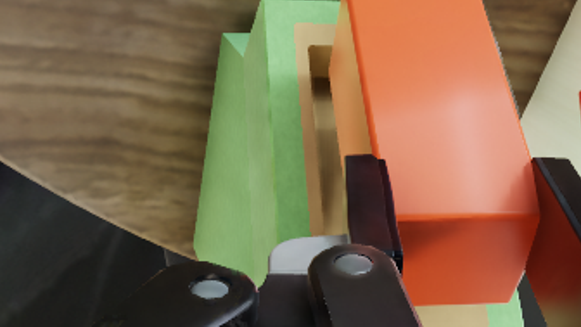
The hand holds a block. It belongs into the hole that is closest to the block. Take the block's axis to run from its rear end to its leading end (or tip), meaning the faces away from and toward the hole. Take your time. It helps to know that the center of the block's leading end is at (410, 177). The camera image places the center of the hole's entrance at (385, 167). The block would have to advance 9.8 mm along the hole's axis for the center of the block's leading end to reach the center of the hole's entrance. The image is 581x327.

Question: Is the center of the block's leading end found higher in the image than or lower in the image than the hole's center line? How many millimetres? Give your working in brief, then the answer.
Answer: Leading end at (410, 177), hole at (385, 167)
Gap along the axis ≈ 9.8 mm
Pushed straight in, it lands at (397, 193)
Its miss has a component of 25.5 px toward the bottom of the picture
Scale that way ≈ 4.32 px/mm
Offset = 25.5 / 4.32 = 5.9 mm
So: Lower, 5.9 mm
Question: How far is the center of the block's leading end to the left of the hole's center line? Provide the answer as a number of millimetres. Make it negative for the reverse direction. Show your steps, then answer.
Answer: Leading end at (410, 177), hole at (385, 167)
Gap along the axis ≈ 9.8 mm
Pushed straight in, it lands at (397, 193)
Its miss has a component of 11.2 px to the right
Scale that way ≈ 4.4 px/mm
Offset = 11.2 / 4.4 = 2.5 mm
So: -2.5
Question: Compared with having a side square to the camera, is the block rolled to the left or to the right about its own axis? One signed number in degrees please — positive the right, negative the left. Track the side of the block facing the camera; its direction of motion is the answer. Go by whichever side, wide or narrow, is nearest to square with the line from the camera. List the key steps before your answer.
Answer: Across its leading end, its midline runs from (342, 177) to (477, 177)
Square to the camera, that would run from (344, 154) to (477, 201)
So it's rolled about 24° to the right
So: 24
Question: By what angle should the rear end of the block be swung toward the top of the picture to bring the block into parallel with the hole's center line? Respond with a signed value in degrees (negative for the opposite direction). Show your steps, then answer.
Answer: Leading end at (410, 177)
20 mm back along its center line: (430, 116)
If it were straight, that would be at (440, 140)
The difference has a component of 25.4 px toward the top of the picture
At about 4.75 px/mm, that's 25.4 / 4.75 = 5.3 mm
Its rear end leans asin(5.3 / 20) = 15° that way, so its leading end points toward the bottom of the picture
So: -15
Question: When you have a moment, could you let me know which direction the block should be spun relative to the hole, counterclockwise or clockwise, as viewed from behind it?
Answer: Counterclockwise
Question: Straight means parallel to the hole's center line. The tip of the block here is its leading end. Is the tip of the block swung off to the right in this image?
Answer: Yes.
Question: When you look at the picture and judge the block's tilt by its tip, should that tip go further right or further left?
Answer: The tip should go further left.
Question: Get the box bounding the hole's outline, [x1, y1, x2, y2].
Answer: [307, 45, 472, 309]
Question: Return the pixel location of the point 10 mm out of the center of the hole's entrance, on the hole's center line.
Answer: (398, 149)
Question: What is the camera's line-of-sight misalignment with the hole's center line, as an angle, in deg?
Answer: 27 deg
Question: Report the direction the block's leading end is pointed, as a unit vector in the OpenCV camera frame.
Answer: [-0.15, 0.72, 0.68]
